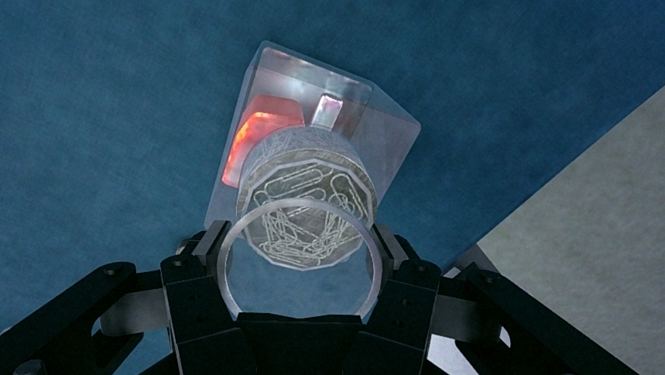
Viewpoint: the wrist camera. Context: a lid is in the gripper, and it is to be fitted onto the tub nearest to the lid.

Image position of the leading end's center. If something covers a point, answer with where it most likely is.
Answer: (299, 260)
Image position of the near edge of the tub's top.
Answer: (302, 159)
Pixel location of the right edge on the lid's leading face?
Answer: (375, 254)
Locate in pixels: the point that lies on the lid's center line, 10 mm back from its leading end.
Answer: (299, 273)
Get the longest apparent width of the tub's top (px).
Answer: 132 px
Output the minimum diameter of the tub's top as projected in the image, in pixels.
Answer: 109 px
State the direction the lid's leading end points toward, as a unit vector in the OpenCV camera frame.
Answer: [0.02, -0.33, 0.95]
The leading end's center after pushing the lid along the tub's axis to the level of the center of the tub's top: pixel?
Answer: (298, 244)
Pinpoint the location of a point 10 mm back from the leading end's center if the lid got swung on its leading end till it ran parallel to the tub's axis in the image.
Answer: (300, 278)
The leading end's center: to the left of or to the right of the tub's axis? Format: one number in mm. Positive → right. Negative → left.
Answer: -5.2
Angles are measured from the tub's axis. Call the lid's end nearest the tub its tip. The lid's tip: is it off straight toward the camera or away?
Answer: Away, by 11°.
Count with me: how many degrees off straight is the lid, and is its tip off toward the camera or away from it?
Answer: 11 degrees, away from the camera.
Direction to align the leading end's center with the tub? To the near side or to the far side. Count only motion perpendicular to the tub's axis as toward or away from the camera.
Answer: near side
